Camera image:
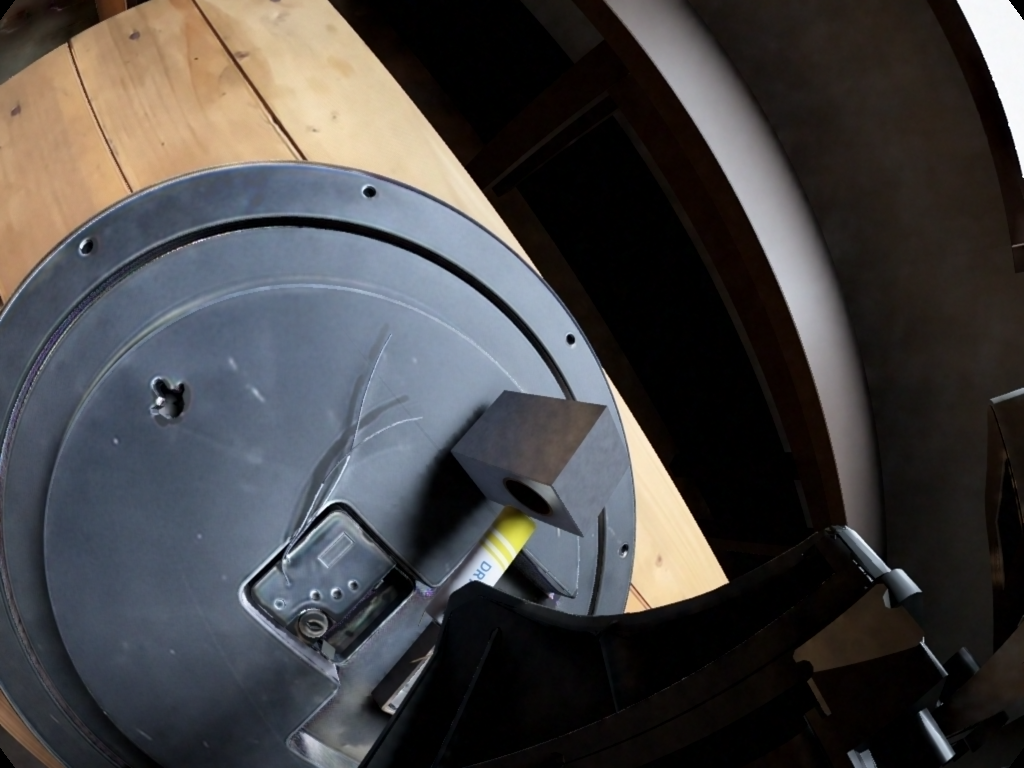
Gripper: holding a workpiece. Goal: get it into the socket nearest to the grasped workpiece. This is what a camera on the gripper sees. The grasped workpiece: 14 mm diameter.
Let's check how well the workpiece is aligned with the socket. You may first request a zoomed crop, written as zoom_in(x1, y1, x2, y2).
zoom_in(410, 460, 560, 610)
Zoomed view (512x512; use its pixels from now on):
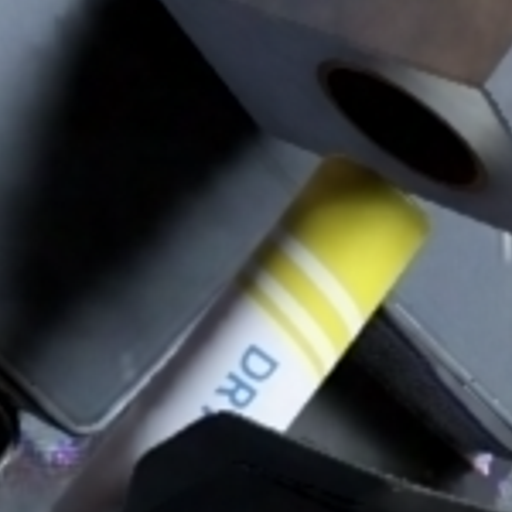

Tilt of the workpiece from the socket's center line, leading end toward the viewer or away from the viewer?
Toward

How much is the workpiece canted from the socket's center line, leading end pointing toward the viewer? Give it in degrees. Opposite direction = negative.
+3.0

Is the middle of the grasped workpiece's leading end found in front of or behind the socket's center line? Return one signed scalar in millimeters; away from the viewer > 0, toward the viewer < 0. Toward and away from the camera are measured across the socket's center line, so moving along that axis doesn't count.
+3.0

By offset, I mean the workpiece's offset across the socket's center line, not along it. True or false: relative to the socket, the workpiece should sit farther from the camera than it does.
False

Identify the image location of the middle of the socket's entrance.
(401, 128)

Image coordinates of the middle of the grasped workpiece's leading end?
(381, 188)

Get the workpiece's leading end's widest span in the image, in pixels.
129 px

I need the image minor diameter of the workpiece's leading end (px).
28 px

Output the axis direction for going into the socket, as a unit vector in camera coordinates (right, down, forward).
[0.58, -0.66, 0.48]

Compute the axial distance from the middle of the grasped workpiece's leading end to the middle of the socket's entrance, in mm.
5.8 mm

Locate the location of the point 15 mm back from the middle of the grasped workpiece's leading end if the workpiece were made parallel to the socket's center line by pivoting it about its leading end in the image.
(299, 296)

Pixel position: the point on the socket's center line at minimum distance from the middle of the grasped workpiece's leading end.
(369, 169)

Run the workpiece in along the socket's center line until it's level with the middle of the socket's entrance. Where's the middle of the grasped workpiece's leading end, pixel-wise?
(412, 146)

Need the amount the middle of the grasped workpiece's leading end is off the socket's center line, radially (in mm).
3.7 mm
